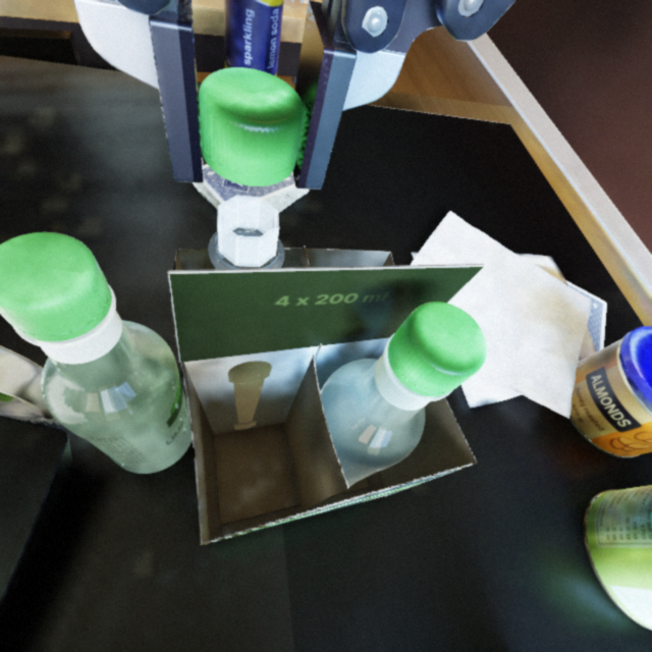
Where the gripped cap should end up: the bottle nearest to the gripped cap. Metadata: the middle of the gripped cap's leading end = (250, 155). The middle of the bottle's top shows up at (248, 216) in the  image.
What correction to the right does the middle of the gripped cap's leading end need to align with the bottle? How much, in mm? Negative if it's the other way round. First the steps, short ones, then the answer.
Bottom at (250, 155), bottle at (248, 216)
Gap along the axis ≈ 19.1 mm
Pushed straight on, it lands at (247, 207)
Its miss has a component of 1.8 px to the left
Scale that way ≈ 3.18 px/mm
Offset = 1.8 / 3.18 = 0.6 mm
So: 0.6

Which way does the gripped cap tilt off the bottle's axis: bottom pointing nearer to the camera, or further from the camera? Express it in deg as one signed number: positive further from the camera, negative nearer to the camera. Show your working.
Bottom at (250, 155)
10 mm back along its center line: (251, 121)
If it were straight, that would be at (251, 120)
The difference has a component of 0.3 px nearer to the camera
At about 2.27 px/mm, that's 0.3 / 2.27 = 0.1 mm
Its top leans asin(0.1 / 10) = 1° that way, so its bottom points further from the camera
So: 1

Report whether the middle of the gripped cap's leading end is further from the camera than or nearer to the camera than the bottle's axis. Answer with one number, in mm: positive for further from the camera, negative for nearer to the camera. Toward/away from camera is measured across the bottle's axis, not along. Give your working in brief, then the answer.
Bottom at (250, 155), bottle at (248, 216)
Gap along the axis ≈ 19.1 mm
Pushed straight on, it lands at (247, 207)
Its miss has a component of 9.3 px further from the camera
Scale that way ≈ 2.2 px/mm
Offset = 9.3 / 2.2 = 4.2 mm
So: 4.2

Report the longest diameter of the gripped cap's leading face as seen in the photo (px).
94 px

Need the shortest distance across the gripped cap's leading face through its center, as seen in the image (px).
58 px

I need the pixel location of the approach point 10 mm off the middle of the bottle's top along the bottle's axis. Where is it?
(250, 191)

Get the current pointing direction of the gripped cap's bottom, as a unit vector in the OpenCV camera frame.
[-0.22, 0.49, 0.84]
